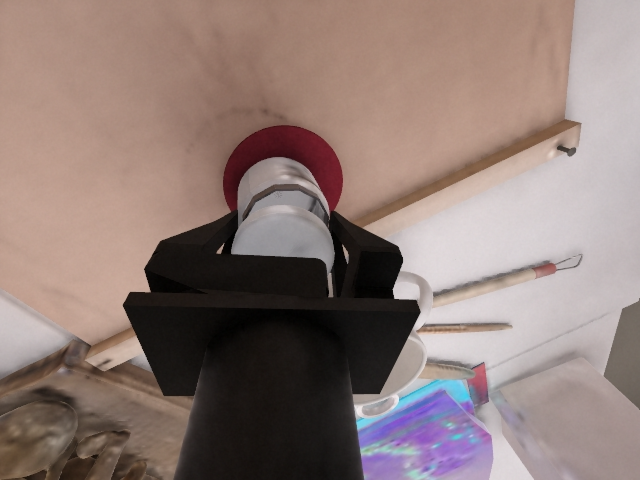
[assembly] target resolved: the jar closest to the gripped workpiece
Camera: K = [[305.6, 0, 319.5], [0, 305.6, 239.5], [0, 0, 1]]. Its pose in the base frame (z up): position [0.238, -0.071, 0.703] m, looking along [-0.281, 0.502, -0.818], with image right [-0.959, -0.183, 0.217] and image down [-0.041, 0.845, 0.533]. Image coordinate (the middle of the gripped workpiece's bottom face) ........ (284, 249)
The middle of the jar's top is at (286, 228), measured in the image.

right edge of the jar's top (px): (329, 219)

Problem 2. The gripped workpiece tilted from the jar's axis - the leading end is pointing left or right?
right
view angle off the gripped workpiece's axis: 33°

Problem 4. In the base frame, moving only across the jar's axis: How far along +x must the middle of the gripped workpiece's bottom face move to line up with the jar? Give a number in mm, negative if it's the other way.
-1.4
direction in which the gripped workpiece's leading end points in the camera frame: [-0.07, -0.52, 0.85]

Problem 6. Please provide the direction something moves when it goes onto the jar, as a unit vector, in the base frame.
[0.00, 0.00, -1.00]

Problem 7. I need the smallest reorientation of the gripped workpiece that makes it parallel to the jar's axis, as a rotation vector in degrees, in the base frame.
[0, -9, 0]
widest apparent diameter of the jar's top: 87 px
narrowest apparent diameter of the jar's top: 74 px

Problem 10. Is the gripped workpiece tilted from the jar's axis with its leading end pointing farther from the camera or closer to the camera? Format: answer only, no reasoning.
farther

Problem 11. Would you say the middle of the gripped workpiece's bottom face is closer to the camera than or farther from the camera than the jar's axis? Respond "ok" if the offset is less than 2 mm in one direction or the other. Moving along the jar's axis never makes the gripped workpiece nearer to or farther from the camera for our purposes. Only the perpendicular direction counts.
farther
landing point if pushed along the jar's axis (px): (282, 243)

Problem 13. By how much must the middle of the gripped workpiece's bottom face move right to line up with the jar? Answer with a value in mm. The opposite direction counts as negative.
4.7

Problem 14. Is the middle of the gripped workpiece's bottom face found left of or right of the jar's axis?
left
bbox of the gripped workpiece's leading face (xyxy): [233, 204, 333, 287]
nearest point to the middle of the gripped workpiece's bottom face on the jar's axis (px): (288, 235)
